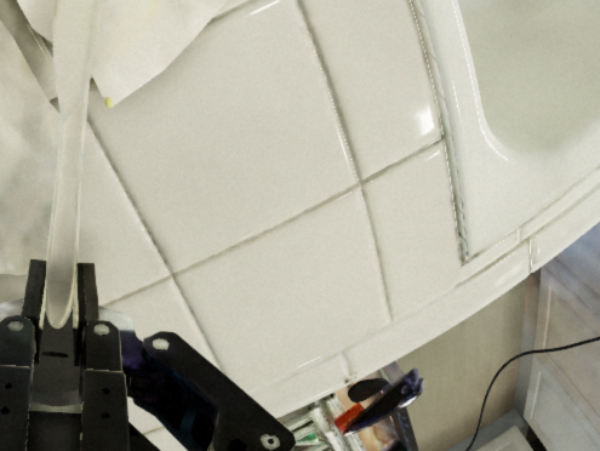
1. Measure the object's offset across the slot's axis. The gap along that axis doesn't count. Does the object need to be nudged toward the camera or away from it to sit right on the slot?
Away from it

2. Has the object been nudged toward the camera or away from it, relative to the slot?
Toward it

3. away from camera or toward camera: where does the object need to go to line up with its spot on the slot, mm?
away from camera, 4.0 mm
